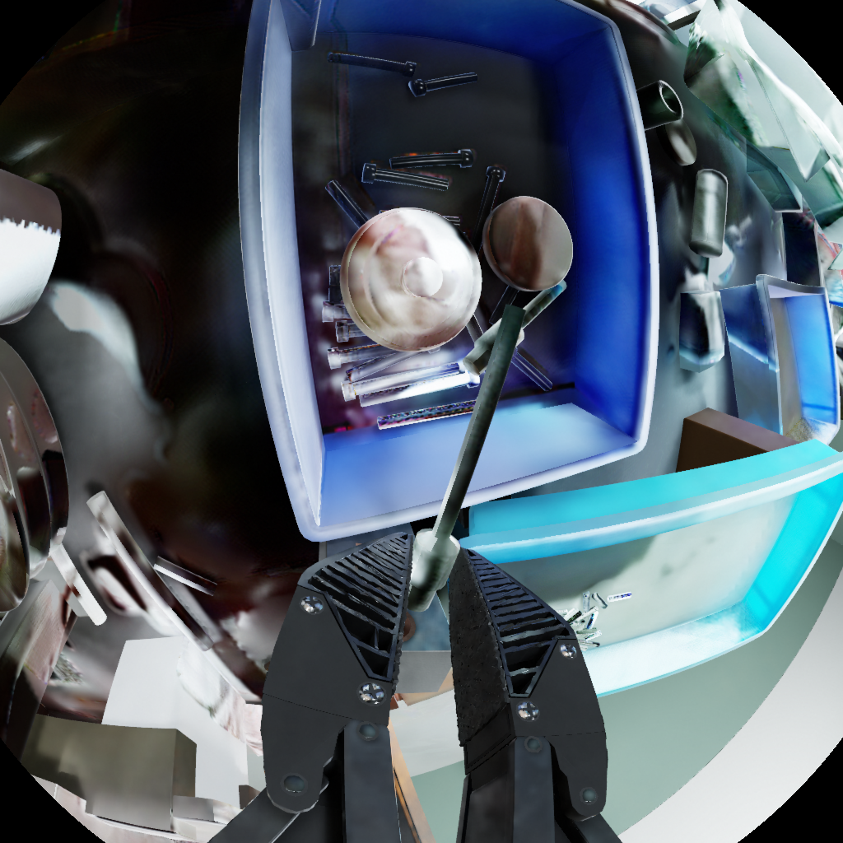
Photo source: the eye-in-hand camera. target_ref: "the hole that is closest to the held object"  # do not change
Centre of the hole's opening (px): [386, 621]
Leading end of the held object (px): [415, 601]
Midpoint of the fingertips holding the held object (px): [431, 548]
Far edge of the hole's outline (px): [392, 606]
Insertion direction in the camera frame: [-0.26, 0.94, 0.22]
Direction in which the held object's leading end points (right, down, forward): [-0.27, 0.93, 0.25]
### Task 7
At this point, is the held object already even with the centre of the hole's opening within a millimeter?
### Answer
No
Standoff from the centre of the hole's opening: 0.80 cm
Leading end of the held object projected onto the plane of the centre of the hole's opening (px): [410, 615]
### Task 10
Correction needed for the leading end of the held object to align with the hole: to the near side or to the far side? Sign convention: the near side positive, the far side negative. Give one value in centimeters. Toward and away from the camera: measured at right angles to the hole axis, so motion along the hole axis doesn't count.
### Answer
0.77
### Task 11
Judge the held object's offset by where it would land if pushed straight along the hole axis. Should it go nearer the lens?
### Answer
Yes
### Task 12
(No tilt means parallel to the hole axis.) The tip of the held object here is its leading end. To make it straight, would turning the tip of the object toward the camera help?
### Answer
Yes
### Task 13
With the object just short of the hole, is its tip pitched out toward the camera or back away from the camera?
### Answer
Back away from the camera
